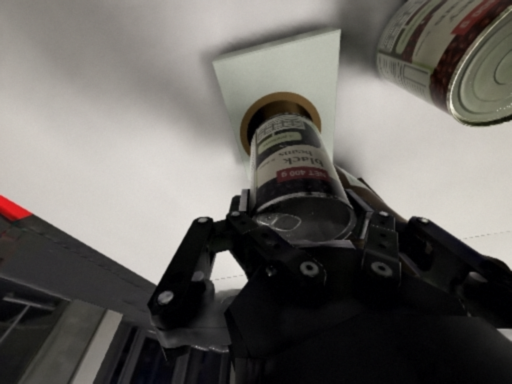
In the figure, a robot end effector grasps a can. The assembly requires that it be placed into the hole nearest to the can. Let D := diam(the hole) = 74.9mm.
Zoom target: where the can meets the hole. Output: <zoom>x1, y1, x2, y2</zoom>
<zoom>180, 100, 380, 300</zoom>
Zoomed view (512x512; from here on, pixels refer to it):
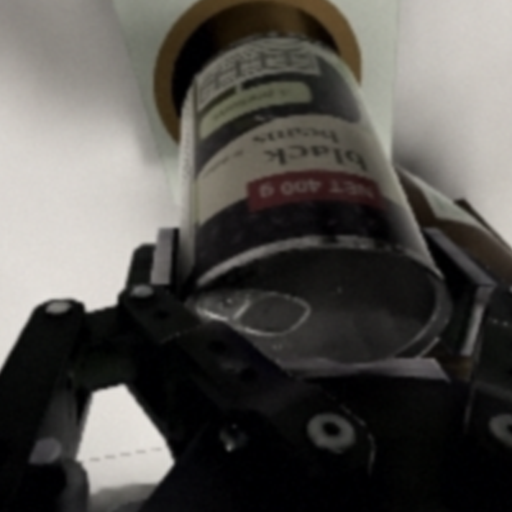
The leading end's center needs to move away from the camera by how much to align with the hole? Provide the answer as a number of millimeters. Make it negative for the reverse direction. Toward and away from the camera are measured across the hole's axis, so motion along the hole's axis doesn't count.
-4.0
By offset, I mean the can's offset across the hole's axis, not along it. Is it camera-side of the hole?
No.
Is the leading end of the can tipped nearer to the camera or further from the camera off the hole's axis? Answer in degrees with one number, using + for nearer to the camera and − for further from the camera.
5
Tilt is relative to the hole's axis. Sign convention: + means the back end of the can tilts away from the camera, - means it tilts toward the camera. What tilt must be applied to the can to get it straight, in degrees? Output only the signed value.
-5
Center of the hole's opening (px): [256, 89]
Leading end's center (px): [268, 114]
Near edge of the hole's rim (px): [240, 3]
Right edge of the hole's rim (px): [342, 71]
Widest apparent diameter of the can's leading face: 175 px
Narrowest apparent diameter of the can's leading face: 144 px
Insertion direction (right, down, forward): [0.02, -0.68, 0.74]
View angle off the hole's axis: 27 degrees
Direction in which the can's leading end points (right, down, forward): [-0.01, -0.73, 0.68]
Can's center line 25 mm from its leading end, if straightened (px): [274, 147]
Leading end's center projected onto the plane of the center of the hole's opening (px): [265, 96]
